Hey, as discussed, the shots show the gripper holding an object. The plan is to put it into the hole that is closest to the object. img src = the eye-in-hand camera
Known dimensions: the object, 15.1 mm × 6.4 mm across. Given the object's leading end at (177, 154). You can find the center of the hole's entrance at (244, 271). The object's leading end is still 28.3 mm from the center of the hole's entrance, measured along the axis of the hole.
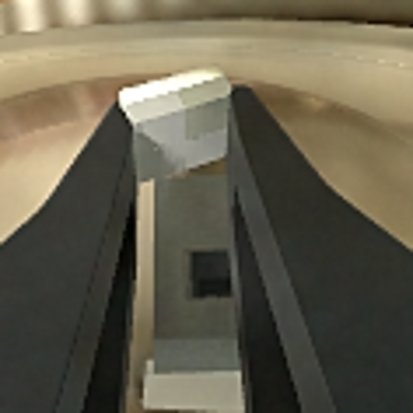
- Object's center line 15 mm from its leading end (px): (176, 93)
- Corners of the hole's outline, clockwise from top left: (189, 251), (294, 246), (301, 291), (191, 296)
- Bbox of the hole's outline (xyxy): [189, 246, 301, 296]
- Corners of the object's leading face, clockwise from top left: (123, 153), (214, 125), (230, 155), (137, 184)
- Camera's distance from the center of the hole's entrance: 14.0 cm
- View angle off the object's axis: 35°
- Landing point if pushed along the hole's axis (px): (177, 261)
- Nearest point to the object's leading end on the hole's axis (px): (255, 165)
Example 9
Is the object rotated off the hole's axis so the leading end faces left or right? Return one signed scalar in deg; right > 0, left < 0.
0
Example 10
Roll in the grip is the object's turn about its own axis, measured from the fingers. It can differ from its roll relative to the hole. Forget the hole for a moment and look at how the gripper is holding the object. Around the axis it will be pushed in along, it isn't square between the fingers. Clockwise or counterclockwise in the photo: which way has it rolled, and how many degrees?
counterclockwise, 20 degrees
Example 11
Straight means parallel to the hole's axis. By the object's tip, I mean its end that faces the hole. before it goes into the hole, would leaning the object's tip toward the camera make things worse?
no
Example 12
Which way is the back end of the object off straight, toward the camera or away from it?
Toward the camera, by 9°.
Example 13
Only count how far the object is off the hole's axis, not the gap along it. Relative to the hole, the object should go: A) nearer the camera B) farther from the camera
A
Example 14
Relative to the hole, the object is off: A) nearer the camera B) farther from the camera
B
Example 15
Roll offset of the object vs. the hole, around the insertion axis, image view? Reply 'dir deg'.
ccw 20
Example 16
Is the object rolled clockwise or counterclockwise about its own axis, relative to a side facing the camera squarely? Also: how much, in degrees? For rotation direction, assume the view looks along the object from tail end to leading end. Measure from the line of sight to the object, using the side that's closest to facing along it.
Counterclockwise, 20°
